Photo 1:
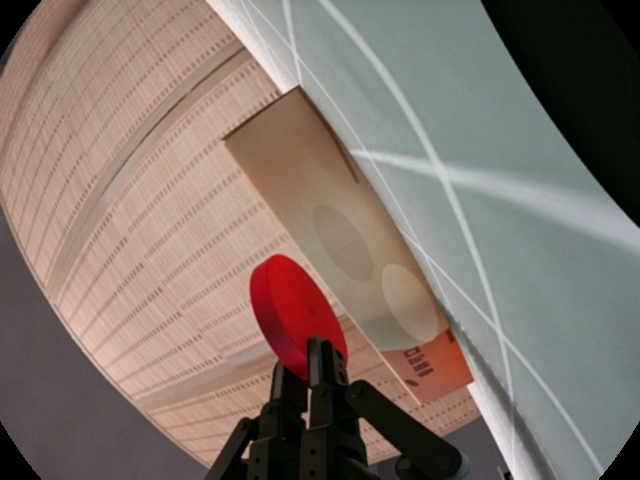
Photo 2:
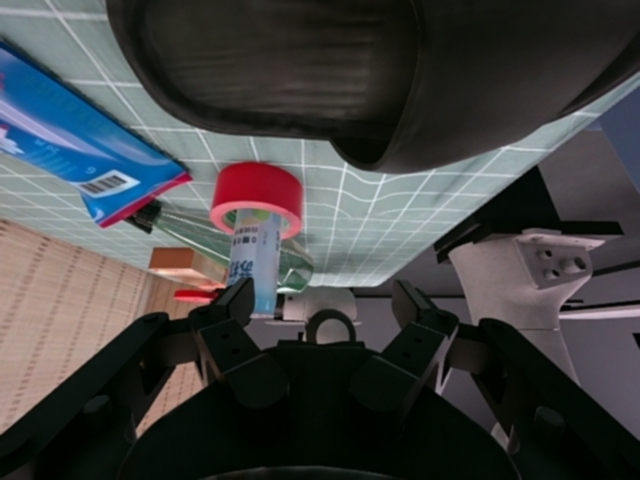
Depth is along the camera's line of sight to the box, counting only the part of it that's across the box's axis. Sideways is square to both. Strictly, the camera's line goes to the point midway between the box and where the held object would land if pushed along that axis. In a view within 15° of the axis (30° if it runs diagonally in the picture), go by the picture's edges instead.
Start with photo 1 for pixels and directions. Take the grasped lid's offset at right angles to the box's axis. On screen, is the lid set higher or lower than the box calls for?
lower
